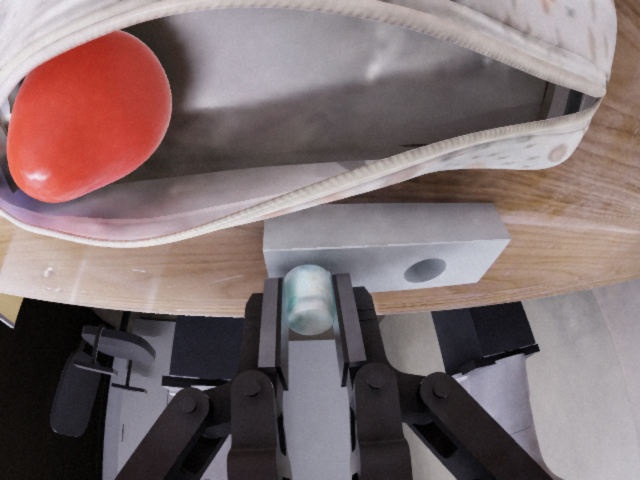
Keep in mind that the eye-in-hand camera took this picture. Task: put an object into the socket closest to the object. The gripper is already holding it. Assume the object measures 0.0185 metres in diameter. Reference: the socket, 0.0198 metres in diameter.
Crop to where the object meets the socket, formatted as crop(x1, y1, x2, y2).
crop(240, 230, 360, 350)
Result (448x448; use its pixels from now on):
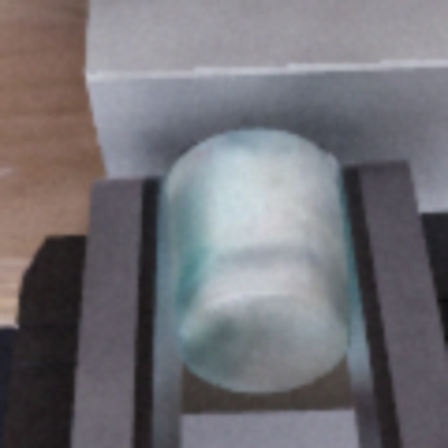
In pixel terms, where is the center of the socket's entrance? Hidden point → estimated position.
(250, 181)
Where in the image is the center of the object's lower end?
(253, 193)
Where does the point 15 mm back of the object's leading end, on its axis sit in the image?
(261, 306)
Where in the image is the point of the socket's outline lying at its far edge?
(252, 224)
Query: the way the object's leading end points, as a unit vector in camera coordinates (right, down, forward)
[-0.08, -0.61, 0.79]
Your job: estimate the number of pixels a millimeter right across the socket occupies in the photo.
9.1
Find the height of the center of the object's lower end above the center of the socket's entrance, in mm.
4 mm
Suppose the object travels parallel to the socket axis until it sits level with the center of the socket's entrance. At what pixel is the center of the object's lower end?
(251, 159)
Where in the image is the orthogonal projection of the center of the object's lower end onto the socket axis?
(252, 214)
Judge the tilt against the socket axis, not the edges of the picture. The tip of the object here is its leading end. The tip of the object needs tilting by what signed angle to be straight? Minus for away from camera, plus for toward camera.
+13.9°
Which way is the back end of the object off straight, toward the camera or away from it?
Toward the camera, by 13.9°.
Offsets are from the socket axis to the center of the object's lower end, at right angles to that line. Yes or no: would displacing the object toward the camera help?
No
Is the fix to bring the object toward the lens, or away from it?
Away from the lens, 4 mm.
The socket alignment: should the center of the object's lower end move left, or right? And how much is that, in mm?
0 mm
